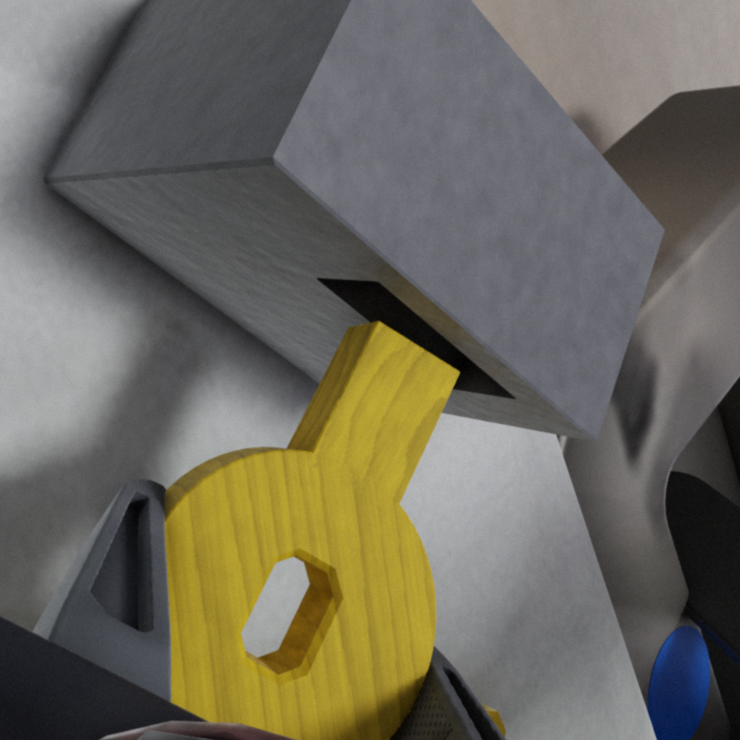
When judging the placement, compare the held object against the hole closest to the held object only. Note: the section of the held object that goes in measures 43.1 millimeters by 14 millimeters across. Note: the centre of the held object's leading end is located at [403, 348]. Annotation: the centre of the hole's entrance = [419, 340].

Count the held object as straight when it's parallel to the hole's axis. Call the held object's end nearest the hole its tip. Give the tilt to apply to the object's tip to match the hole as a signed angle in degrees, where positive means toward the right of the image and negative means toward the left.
-4°

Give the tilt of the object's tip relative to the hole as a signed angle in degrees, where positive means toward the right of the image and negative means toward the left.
+4°

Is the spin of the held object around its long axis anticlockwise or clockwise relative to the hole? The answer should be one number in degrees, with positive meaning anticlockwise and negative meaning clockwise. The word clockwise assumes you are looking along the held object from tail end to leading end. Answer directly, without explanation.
+24

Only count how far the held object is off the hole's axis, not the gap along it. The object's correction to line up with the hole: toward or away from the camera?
Away

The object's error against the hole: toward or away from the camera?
Toward

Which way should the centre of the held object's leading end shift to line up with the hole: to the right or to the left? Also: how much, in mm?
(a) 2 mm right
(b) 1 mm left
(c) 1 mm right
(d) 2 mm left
a

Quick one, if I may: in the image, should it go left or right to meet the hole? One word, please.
right

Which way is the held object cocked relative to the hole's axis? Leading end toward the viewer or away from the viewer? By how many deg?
2° toward
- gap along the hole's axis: 4 mm
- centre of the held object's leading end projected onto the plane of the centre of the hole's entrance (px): [410, 331]
